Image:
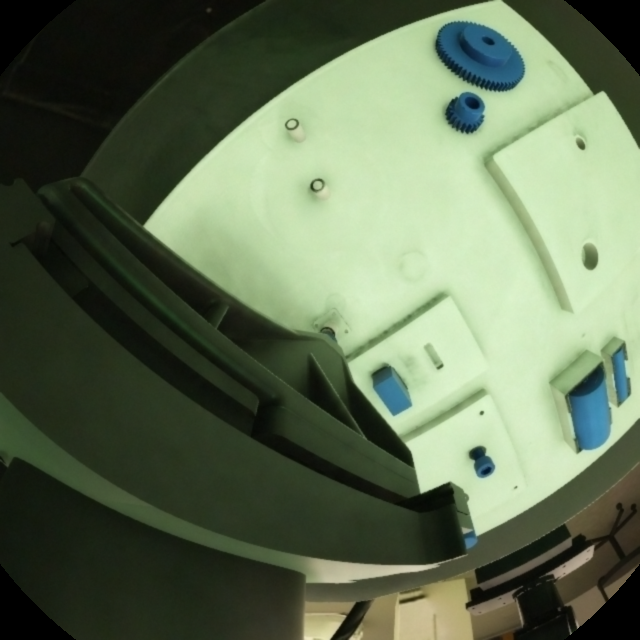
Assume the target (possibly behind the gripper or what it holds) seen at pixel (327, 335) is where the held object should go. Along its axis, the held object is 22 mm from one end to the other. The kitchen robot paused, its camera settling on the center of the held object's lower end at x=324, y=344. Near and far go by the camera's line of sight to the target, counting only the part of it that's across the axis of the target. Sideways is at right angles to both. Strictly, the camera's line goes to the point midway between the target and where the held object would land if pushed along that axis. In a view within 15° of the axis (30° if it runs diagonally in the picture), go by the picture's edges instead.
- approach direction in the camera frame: [0.18, -0.20, 0.96]
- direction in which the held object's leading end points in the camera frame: [0.24, -0.28, 0.93]
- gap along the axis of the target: 2.7 mm
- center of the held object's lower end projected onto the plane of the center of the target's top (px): x=325, y=342

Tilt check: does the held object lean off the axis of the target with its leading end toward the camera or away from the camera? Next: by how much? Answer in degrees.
Unclear from this view: probably between 20° toward and 9° away. I'd look again from closer, or from another side.

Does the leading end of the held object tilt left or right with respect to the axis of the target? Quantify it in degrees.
Hard to tell from this view: probably between 19° left and 10° right. I'd look again from closer, or from another side.

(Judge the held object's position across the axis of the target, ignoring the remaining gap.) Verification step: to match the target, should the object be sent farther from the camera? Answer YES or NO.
NO

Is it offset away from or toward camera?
Away
